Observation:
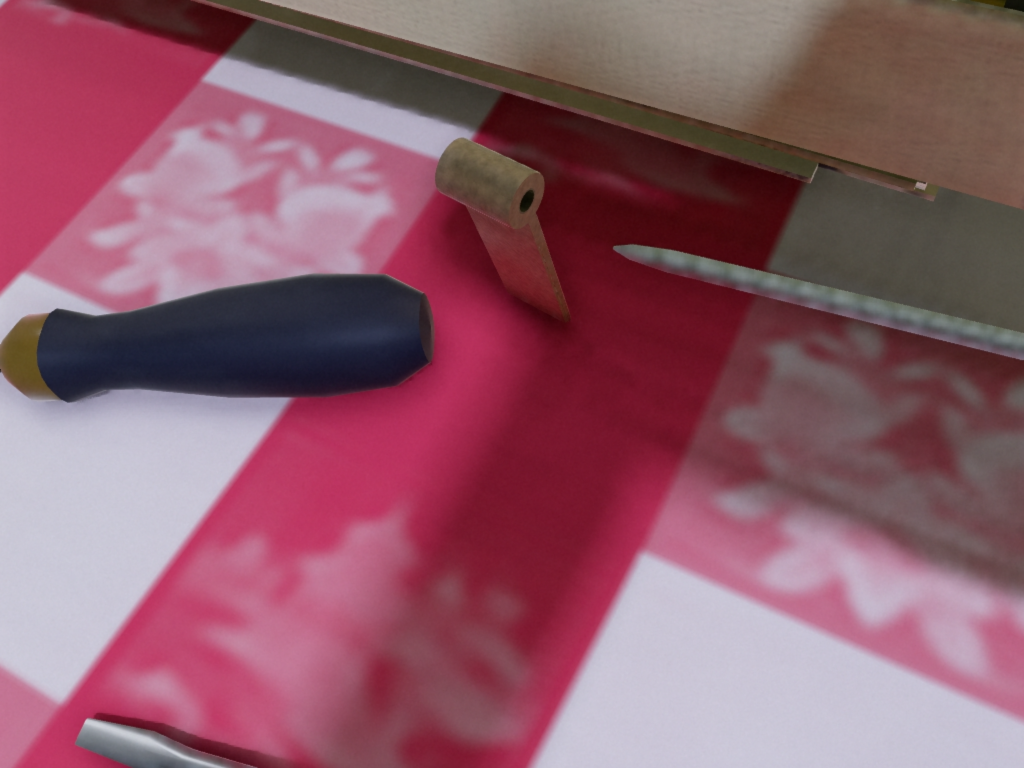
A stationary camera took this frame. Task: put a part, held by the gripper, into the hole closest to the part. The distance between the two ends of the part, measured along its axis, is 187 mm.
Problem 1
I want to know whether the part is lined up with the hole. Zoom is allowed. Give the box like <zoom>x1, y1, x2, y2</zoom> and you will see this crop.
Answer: <zoom>490, 80, 780, 370</zoom>
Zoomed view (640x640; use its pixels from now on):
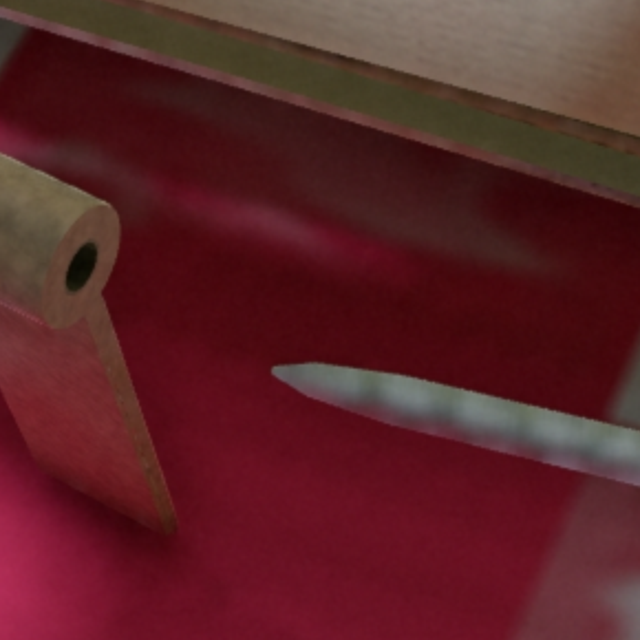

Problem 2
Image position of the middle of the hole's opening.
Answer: [81, 267]

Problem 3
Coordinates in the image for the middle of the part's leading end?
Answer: [273, 370]

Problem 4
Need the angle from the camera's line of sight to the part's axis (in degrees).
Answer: 70°

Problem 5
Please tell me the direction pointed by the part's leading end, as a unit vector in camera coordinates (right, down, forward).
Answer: [-0.88, -0.28, 0.39]

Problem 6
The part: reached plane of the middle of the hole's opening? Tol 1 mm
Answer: no

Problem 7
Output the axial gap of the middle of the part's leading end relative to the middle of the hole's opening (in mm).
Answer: 21.5 mm

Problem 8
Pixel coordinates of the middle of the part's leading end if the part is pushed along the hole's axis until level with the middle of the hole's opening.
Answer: [83, 278]

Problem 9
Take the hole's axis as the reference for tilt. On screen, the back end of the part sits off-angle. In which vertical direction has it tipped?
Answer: Up

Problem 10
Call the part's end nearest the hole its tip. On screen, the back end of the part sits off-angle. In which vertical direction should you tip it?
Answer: Down

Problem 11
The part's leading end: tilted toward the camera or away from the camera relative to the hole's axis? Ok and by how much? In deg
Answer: toward, 1°

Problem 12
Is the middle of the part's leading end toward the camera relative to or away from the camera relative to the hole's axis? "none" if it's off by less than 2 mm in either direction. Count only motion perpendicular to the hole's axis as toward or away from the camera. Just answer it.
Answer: none
